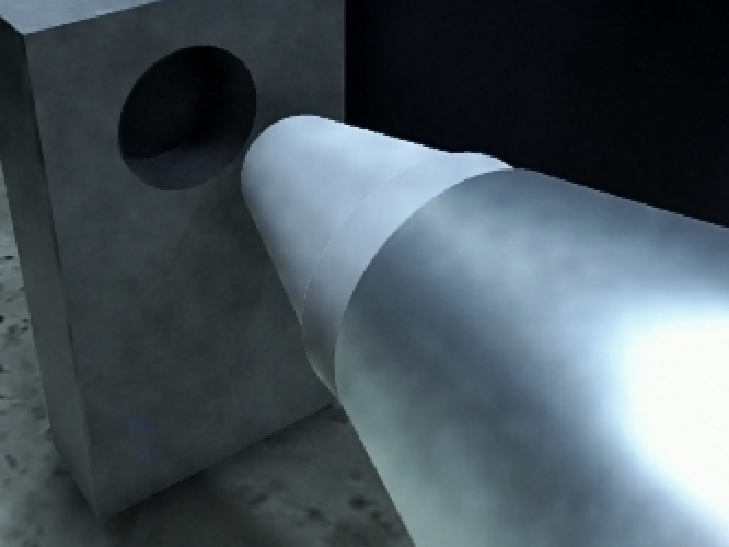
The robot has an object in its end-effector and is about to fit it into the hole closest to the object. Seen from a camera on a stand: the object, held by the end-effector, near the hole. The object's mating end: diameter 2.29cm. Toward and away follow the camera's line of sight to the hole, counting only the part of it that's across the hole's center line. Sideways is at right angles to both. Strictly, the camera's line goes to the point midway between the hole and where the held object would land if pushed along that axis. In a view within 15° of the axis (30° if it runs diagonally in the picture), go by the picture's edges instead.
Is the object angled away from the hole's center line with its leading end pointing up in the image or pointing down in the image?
up

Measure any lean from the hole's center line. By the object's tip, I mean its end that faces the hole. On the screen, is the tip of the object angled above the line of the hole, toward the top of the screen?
Yes

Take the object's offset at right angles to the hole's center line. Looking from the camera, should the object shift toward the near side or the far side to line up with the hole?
Near side

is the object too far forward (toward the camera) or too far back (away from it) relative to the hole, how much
too far back, 15 mm

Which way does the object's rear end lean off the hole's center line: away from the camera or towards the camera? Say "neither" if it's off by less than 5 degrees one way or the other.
neither

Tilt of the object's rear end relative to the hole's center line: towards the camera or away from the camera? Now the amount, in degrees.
towards, 3 degrees
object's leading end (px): [284, 161]
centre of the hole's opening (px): [190, 119]
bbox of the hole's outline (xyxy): [118, 45, 257, 190]
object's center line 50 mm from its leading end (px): [496, 338]
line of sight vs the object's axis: 40 degrees
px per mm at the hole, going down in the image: 6.6
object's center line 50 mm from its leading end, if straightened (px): [518, 331]
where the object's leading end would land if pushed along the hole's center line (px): [264, 147]
